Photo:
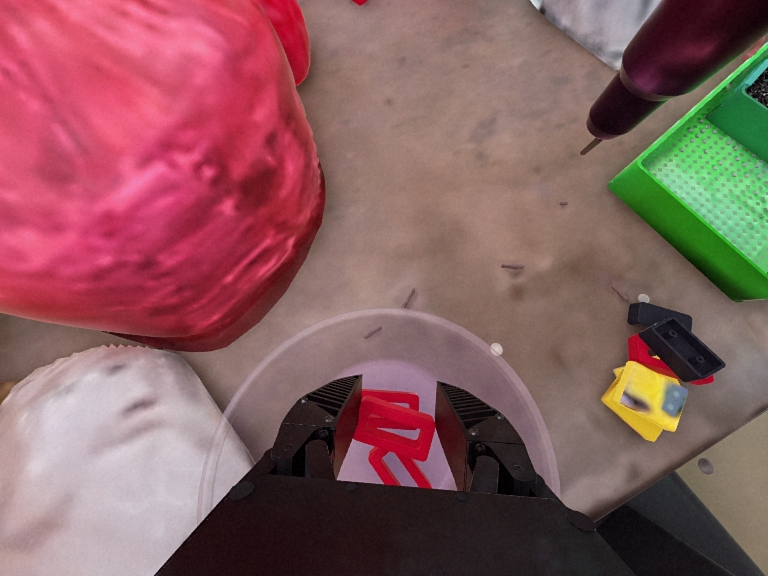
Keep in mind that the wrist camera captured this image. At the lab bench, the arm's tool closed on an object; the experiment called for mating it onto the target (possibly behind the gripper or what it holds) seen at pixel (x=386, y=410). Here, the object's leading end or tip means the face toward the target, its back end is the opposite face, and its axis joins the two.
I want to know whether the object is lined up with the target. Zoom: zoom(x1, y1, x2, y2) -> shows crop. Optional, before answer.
zoom(300, 340, 460, 500)
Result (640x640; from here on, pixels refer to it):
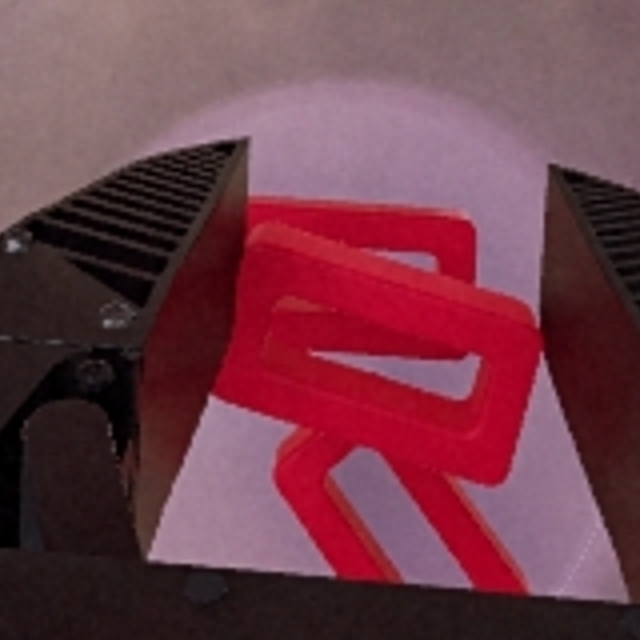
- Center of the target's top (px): (345, 282)
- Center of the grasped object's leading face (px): (375, 334)
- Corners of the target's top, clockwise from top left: (221, 200), (479, 218), (473, 366), (209, 347)
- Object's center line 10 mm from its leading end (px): (375, 362)
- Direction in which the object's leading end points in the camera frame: [0.04, 0.07, 1.00]
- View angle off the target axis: 12°
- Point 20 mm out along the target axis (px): (346, 311)
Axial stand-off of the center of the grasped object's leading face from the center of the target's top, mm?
Unclear when looking along the axis: about 20 to 42 mm. A look from the side would help.
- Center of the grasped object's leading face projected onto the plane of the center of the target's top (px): (370, 298)
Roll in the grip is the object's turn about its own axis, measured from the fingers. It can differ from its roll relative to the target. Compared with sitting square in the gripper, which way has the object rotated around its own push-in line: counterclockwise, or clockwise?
It has rotated clockwise, by 12 degrees.
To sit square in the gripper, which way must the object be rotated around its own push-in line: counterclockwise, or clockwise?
It must be rotated counterclockwise, by 12 degrees.
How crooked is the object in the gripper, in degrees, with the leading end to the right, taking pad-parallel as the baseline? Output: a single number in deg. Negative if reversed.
0
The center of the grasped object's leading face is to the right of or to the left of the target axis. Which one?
Right
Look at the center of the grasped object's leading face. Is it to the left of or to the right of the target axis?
Right
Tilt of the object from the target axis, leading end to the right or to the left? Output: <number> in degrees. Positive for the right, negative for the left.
2
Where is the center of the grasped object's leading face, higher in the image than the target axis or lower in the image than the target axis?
Lower
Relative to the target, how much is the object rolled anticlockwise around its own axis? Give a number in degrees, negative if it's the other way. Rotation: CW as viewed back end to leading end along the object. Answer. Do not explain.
-13
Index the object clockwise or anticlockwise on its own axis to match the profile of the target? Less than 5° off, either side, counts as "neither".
Anticlockwise
